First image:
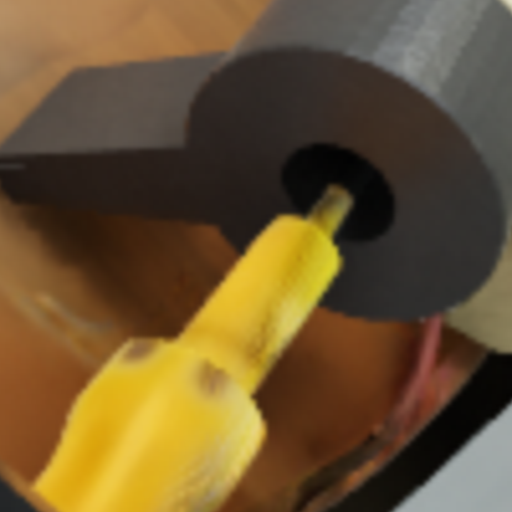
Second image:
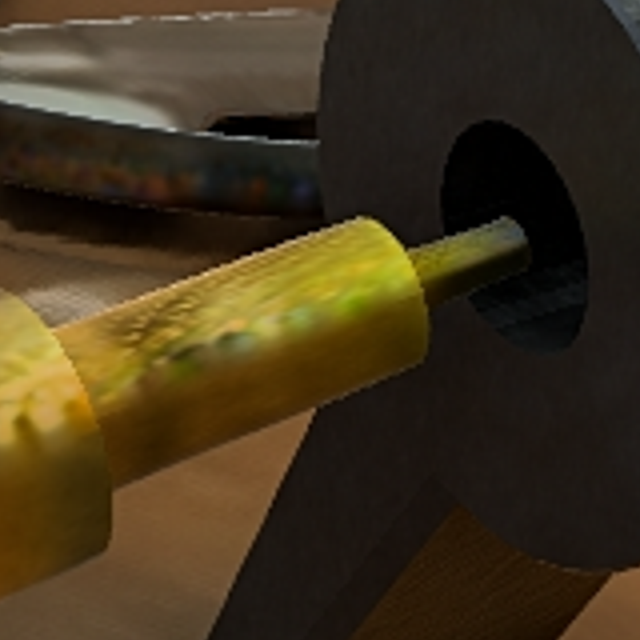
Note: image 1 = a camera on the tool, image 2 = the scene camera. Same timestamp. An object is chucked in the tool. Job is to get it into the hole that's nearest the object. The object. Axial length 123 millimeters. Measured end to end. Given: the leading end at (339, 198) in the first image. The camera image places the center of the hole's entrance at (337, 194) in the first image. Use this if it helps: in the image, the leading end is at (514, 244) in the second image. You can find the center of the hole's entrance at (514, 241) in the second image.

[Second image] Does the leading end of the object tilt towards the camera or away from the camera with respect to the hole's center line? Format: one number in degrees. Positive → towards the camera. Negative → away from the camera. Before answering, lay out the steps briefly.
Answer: If it were straight, the object would be seen about 57° from end-on
It's seen about 61° from end-on
Its rear end leans 61 - 57 = 4° away from the camera, so its leading end points towards the camera
Answer: 4

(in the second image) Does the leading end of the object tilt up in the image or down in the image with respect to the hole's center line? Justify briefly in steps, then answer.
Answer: Leading end at (514, 244)
30 mm back along its center line: (156, 380)
If it were straight, that would be at (160, 351)
The difference has a component of 26.5 px down in the image
At about 14.64 px/mm, that's 26.5 / 14.64 = 1.8 mm
Its rear end leans asin(1.8 / 30) = 3° that way, so its leading end points up in the image
Answer: up
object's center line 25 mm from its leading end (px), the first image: (253, 318)
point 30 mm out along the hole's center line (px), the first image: (247, 337)
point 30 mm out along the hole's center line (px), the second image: (160, 347)
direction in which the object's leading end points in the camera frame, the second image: [0.80, -0.32, 0.51]
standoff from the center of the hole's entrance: 0.3 mm
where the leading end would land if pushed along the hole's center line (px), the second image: (518, 243)
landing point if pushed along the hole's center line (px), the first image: (340, 196)
